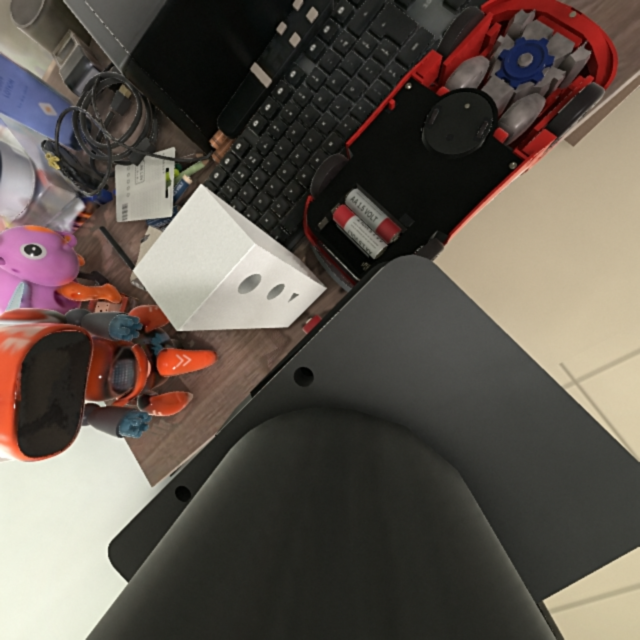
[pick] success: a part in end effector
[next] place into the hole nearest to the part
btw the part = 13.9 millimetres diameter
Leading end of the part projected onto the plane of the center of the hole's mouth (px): [278, 286]
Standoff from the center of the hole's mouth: 31.8 mm
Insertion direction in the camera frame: [-0.66, -0.73, 0.19]
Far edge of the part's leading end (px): [309, 321]
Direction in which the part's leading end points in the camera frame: [-0.69, -0.72, 0.07]
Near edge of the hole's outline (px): [272, 288]
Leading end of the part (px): [308, 320]
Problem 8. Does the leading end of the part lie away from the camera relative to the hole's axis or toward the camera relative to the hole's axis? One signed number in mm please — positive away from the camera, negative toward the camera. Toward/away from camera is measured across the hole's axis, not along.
-3.7
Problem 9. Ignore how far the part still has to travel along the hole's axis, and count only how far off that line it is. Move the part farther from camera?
Yes
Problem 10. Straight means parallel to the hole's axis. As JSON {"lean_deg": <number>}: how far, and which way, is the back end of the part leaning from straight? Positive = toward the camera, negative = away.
{"lean_deg": -7}
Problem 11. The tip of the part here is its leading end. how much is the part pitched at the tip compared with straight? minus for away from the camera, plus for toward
+7°
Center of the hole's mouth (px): [275, 291]
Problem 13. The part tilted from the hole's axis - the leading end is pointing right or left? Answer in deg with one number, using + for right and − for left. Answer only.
-2
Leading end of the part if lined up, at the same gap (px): [305, 325]
